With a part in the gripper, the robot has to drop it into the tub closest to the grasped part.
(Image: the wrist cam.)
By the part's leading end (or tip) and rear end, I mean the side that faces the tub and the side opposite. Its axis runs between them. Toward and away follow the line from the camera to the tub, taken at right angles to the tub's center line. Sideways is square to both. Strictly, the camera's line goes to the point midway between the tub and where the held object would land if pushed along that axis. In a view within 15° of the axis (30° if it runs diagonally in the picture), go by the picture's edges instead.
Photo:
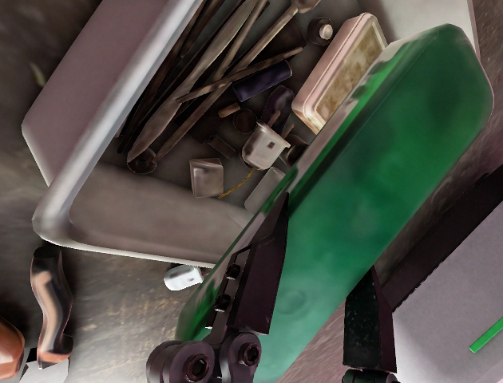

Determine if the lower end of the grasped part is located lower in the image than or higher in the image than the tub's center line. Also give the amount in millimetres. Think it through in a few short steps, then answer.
Leading end at [312, 208], tub at [318, 131]
Gap along the axis ≈ 29.4 mm
Pushed straight in, it lands at [292, 183]
Its miss has a component of 56.5 px down in the image
Scale that way ≈ 1.49 px/mm
Offset = 56.5 / 1.49 = 37.9 mm
=> 37.9 mm lower

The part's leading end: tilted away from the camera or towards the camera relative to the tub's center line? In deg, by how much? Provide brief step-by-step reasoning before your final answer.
If it were straight, the part would be seen about 50° from end-on
It's seen about 32° from end-on
Its rear end leans 50 - 32 = 18° towards the camera, so its leading end points away from the camera
=> 18° away

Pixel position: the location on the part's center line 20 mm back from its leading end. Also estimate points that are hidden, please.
[325, 223]

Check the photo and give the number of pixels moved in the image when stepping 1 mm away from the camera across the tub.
1.2

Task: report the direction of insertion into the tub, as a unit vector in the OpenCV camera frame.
[-0.48, -0.54, 0.69]

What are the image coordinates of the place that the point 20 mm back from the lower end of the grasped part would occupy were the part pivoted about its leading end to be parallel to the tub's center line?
[330, 229]

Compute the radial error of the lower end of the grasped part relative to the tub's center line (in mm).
40.3
